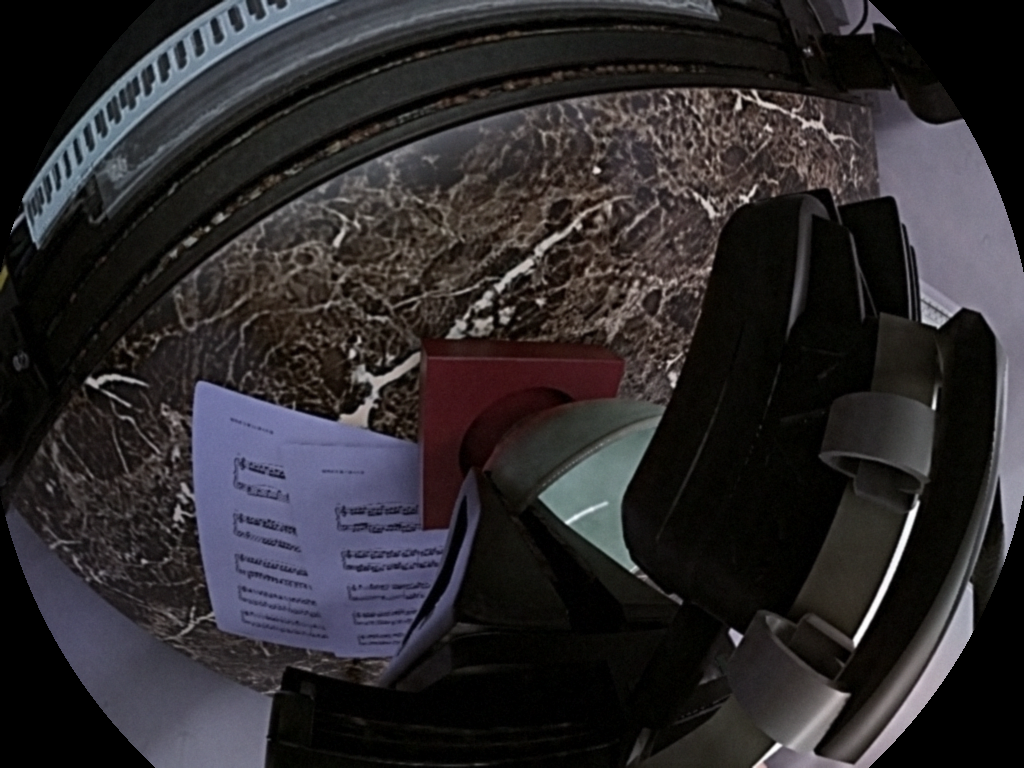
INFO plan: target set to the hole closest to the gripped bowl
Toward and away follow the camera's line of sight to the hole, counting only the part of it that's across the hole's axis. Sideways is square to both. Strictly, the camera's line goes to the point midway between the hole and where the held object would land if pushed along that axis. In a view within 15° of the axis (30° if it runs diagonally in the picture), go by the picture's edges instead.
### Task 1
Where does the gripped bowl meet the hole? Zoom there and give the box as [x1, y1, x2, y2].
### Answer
[310, 330, 620, 640]
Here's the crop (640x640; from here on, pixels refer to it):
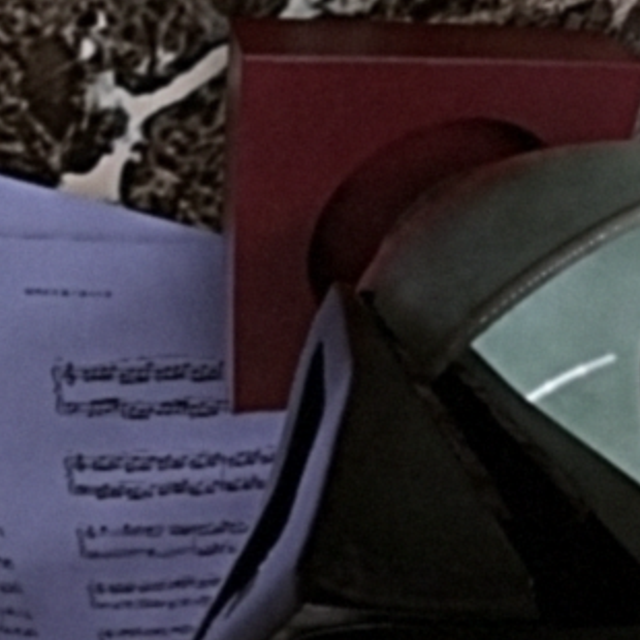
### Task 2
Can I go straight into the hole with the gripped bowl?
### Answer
Not yet. Swing the gripped bowl's rear end 3 degrees left and 4 degrees to the near side, pivoting on its leading end. Shift the gripped bowl 3.9 mm left and 1.2 mm to the far side. Then guide it straight in.
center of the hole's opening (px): x=446, y=248
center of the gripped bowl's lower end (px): x=473, y=262
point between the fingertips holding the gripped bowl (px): x=371, y=310
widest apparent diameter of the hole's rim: 284 px
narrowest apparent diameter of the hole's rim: 213 px
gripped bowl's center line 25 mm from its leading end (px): x=523, y=325
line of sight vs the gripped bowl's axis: 48 degrees
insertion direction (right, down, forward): [-0.32, -0.42, 0.85]
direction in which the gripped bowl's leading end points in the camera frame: [-0.40, -0.44, 0.81]
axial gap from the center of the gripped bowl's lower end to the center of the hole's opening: 10.9 mm
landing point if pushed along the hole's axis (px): x=457, y=237
